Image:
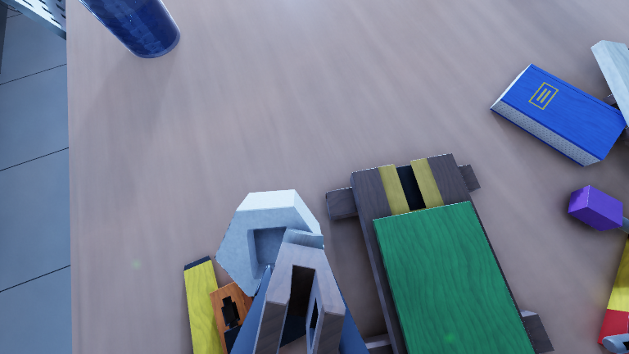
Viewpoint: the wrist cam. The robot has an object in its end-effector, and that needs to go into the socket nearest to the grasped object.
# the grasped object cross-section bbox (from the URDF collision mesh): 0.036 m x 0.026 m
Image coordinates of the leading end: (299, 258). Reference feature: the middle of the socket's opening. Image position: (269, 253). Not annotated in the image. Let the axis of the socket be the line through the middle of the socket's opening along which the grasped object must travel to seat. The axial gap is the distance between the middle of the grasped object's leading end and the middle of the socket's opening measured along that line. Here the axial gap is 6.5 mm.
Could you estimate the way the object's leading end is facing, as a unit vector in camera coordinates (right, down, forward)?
[-0.07, 0.04, 1.00]

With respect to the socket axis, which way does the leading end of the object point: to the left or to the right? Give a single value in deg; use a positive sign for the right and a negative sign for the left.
+2

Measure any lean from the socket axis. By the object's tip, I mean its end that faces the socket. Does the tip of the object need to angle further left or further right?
Further left

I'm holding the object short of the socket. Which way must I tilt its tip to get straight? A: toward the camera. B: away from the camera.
A

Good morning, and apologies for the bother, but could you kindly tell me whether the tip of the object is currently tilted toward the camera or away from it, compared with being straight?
Away

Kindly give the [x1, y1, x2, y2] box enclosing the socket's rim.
[246, 226, 292, 279]

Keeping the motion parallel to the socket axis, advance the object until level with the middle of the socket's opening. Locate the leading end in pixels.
(299, 252)

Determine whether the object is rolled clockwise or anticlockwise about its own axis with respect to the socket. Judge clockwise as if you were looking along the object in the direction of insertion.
clockwise

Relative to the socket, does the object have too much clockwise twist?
Yes.

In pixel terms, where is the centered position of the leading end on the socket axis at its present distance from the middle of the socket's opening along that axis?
(268, 258)

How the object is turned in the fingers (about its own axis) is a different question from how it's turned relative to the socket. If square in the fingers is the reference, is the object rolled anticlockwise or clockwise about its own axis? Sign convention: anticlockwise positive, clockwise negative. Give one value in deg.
-13

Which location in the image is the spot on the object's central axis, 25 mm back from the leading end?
(299, 272)

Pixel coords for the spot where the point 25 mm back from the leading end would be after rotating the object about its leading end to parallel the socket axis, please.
(299, 283)
